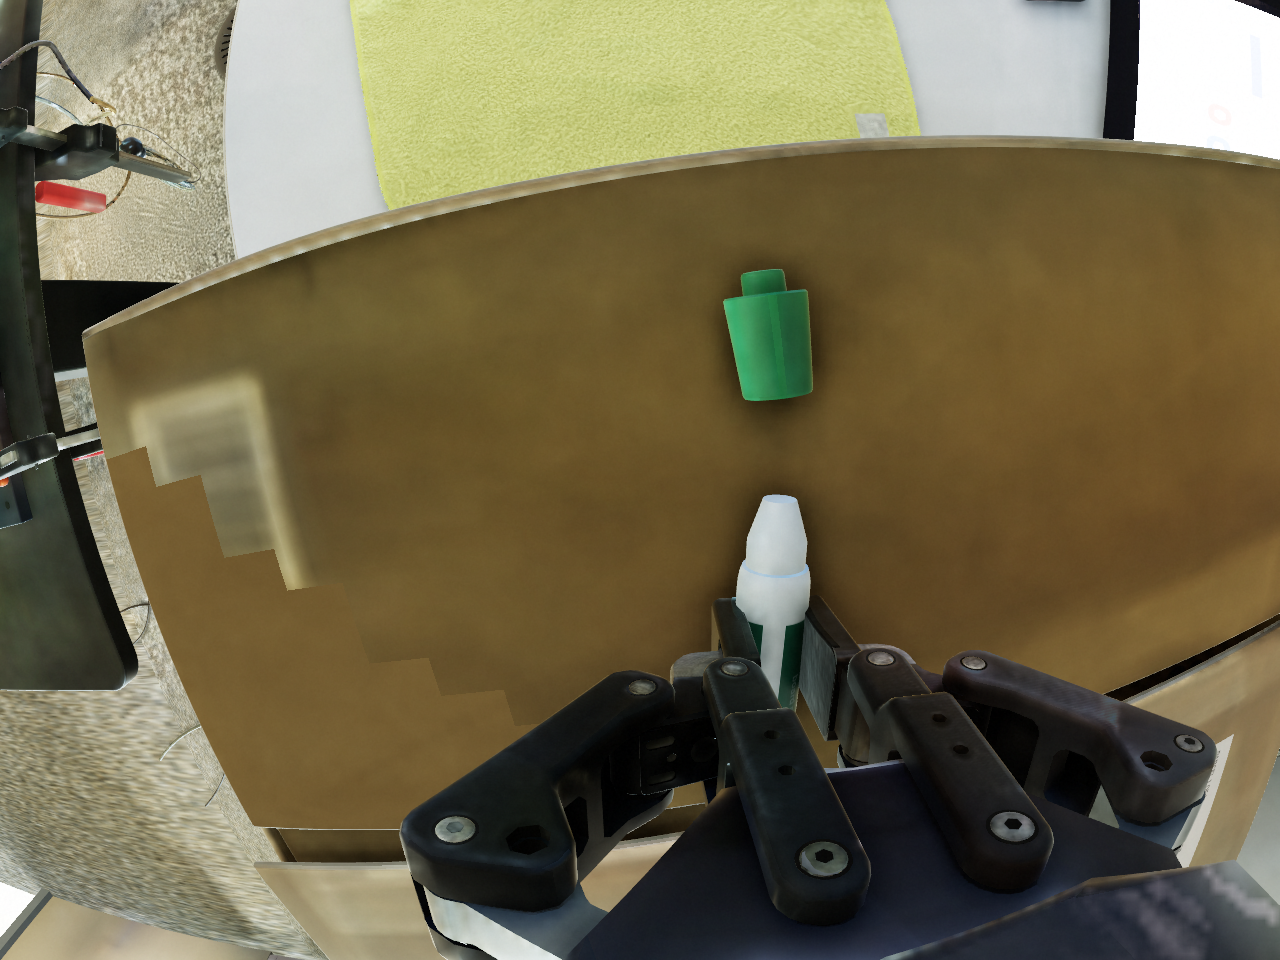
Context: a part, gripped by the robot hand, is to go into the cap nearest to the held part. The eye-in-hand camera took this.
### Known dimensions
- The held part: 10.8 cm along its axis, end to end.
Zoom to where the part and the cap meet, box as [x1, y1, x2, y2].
[590, 280, 1030, 720]
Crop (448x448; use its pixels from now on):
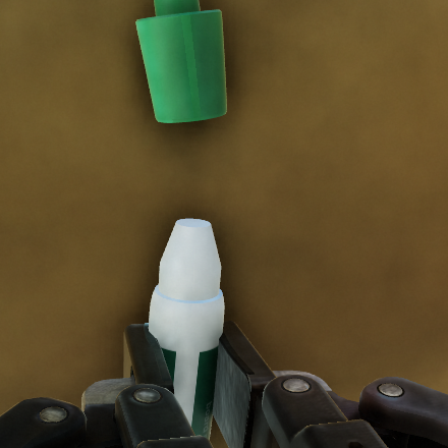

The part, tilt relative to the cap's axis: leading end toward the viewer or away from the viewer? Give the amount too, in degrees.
away, 2°

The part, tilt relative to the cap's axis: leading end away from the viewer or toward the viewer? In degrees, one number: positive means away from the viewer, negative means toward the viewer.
2

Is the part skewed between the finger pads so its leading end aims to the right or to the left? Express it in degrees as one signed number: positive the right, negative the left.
1

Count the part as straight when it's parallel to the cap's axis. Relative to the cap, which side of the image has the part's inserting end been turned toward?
Right

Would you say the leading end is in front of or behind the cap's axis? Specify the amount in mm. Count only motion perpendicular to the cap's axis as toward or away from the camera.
in front, 2 mm
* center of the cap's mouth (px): [191, 116]
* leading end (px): [193, 222]
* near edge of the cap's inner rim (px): [192, 121]
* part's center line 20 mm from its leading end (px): [187, 304]
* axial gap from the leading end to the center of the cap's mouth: 24 mm
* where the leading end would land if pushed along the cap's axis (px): [182, 119]
